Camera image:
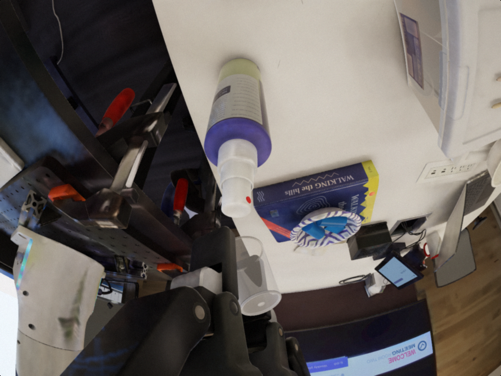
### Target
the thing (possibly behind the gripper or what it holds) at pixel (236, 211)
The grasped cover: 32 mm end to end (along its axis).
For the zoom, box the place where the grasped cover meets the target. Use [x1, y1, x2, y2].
[140, 140, 330, 330]
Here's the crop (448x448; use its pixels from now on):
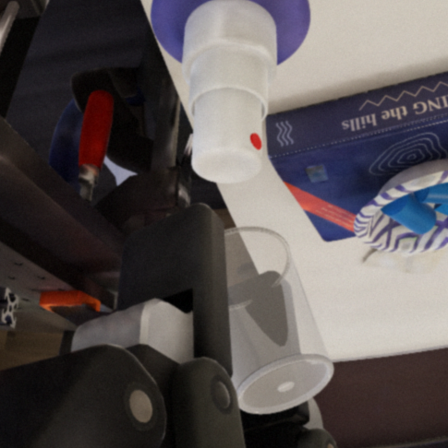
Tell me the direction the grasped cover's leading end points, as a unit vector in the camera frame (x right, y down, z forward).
[-0.32, -0.47, 0.82]
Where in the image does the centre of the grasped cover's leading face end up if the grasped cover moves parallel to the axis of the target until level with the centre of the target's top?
[235, 164]
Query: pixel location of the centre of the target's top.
[226, 167]
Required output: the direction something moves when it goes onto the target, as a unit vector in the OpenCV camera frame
[-0.02, -0.80, 0.60]
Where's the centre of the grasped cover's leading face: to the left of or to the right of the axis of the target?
right
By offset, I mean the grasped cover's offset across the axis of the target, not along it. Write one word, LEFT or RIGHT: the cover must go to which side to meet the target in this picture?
LEFT
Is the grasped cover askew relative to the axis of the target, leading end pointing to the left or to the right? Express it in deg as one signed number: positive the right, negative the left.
-16.4
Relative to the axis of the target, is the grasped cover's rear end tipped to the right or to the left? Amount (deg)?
right, 16.4°
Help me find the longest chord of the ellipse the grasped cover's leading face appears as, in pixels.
117 px
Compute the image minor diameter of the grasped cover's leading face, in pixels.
76 px
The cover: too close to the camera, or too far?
Too close
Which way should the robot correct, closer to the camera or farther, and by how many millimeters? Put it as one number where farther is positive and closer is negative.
+1.8 mm
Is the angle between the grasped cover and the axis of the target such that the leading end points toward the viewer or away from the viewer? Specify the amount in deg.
away, 23.8°
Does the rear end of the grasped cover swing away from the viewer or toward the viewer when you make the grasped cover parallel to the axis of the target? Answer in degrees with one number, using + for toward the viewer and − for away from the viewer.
-23.8
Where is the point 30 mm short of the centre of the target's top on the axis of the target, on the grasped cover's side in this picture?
[225, 283]
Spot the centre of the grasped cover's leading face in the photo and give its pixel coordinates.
[235, 270]
